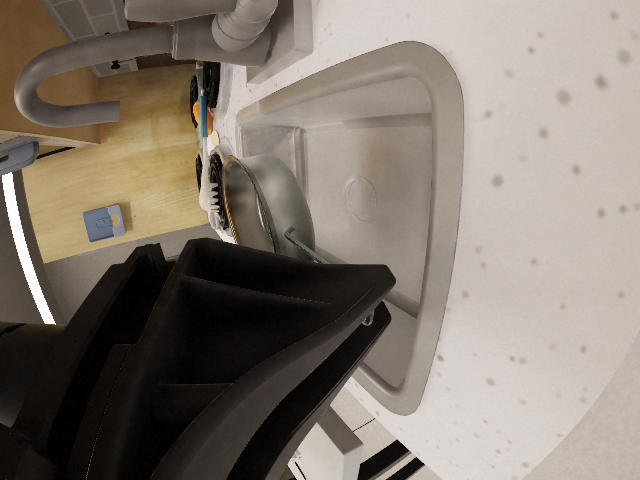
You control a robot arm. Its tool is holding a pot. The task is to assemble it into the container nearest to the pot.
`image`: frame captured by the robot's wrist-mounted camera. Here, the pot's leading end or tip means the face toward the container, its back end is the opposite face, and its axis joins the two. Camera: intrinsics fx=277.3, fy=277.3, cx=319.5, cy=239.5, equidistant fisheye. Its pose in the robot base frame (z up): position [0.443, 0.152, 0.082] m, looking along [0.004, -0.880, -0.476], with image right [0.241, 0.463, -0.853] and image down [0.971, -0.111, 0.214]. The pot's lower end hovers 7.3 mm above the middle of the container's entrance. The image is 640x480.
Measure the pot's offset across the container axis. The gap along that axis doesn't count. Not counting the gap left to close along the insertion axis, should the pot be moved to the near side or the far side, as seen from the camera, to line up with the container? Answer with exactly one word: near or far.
far

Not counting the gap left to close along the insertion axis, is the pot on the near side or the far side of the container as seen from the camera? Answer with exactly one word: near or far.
near

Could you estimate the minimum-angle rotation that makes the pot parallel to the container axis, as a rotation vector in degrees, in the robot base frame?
[-1, -6, 0]

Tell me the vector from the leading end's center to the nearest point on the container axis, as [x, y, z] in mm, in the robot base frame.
[0.0, -7.2, 0.0]

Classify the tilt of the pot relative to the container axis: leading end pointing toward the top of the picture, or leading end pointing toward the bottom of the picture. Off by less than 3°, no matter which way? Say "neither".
up

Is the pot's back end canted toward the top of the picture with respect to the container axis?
no

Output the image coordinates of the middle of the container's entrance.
(288, 216)

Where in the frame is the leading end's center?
(283, 216)

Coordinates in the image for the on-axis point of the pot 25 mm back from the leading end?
(250, 226)

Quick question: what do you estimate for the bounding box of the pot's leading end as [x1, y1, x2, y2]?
[258, 154, 317, 274]

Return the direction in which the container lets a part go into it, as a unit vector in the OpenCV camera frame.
[0.85, -0.21, 0.48]

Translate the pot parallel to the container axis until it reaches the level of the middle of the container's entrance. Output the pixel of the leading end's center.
(292, 214)

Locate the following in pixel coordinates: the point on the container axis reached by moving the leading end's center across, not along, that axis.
(279, 217)
